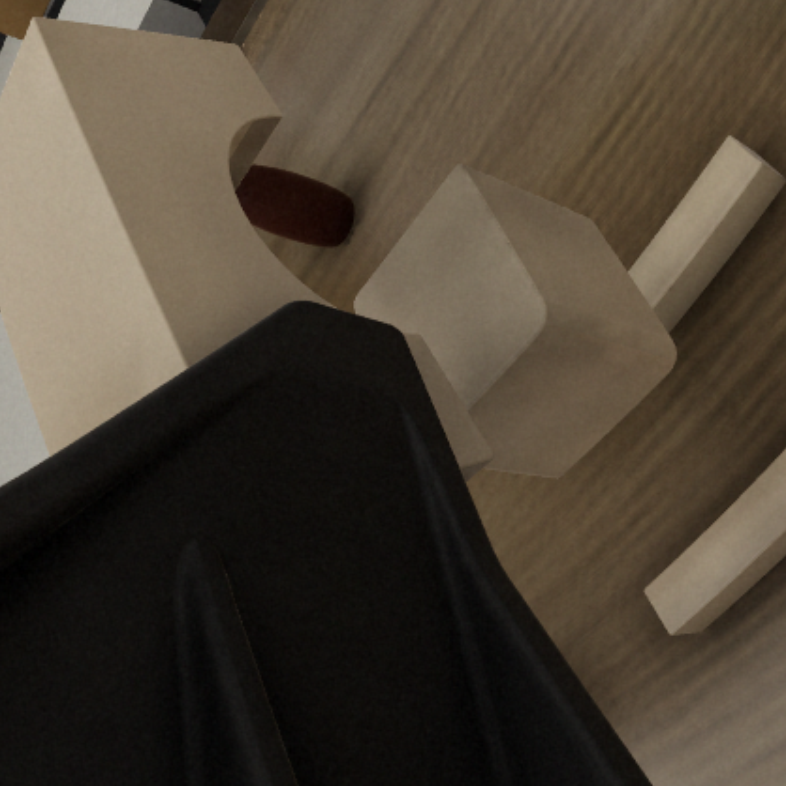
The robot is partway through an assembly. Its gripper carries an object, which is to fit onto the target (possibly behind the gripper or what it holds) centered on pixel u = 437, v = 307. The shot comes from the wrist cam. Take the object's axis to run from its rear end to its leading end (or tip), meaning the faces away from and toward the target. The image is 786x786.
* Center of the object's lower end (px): (287, 302)
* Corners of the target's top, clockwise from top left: (458, 159), (553, 317), (412, 463), (348, 300)
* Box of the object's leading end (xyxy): [149, 43, 497, 584]
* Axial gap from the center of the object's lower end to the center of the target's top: 23 mm
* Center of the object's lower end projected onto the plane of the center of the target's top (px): (429, 339)
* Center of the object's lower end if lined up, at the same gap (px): (296, 267)
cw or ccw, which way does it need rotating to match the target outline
ccw
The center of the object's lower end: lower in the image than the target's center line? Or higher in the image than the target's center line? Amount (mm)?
Lower, 4 mm
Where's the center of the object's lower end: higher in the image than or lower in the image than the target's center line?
Lower
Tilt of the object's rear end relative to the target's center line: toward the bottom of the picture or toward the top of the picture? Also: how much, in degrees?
Down, 14°
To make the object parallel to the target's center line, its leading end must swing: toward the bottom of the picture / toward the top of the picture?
Down
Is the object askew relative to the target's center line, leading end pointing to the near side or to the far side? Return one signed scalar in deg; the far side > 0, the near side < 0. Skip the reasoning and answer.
10
